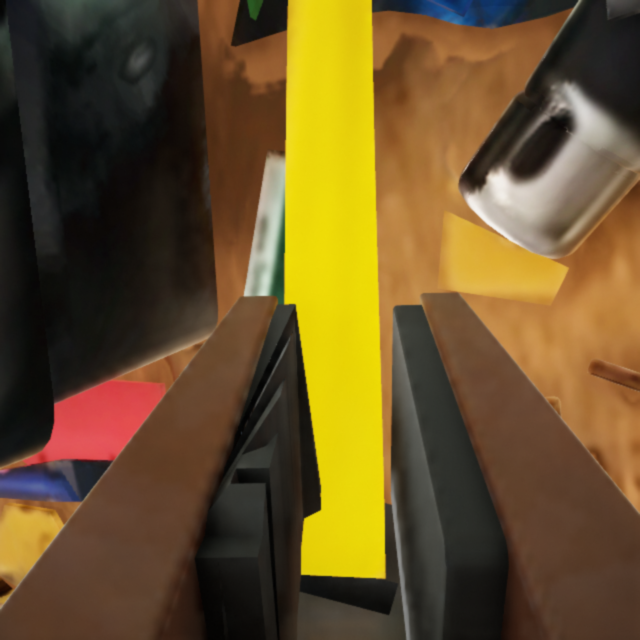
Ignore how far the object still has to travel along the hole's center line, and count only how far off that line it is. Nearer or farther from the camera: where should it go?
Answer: farther
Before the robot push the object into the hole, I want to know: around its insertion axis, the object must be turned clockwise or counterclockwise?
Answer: Clockwise
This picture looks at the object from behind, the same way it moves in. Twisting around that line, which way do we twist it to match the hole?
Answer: Clockwise.
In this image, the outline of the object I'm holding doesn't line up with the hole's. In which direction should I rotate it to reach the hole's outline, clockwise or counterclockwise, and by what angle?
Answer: Clockwise, 18°.
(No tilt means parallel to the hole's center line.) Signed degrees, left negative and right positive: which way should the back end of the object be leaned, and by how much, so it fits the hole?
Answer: -5°
